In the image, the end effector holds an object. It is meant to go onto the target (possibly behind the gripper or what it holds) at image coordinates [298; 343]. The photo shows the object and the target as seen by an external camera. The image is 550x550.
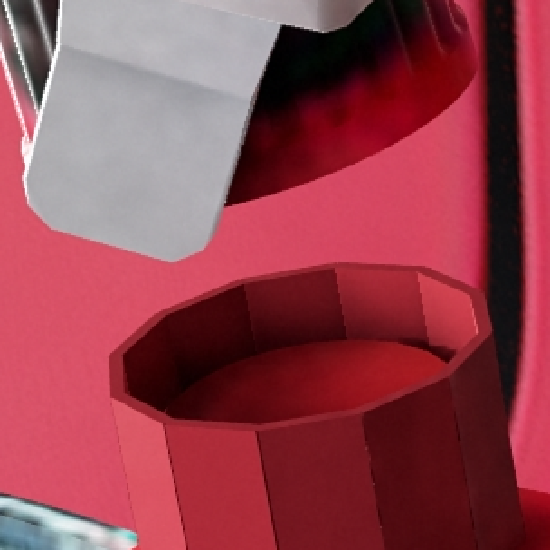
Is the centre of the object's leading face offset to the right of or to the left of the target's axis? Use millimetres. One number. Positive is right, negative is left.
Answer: 0
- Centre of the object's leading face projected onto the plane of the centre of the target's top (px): (293, 337)
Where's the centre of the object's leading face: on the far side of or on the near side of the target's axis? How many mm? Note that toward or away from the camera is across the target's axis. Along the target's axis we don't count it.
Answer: 2 mm to the far side
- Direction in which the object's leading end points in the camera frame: [0.28, 0.91, 0.30]
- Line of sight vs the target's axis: 67°
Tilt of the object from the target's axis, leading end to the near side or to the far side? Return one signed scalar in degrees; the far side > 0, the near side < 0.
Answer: -2
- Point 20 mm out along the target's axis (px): (265, 154)
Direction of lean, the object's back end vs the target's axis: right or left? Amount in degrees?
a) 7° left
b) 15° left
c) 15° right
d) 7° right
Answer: a
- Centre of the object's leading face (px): (255, 120)
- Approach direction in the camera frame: [0.16, 0.92, 0.34]
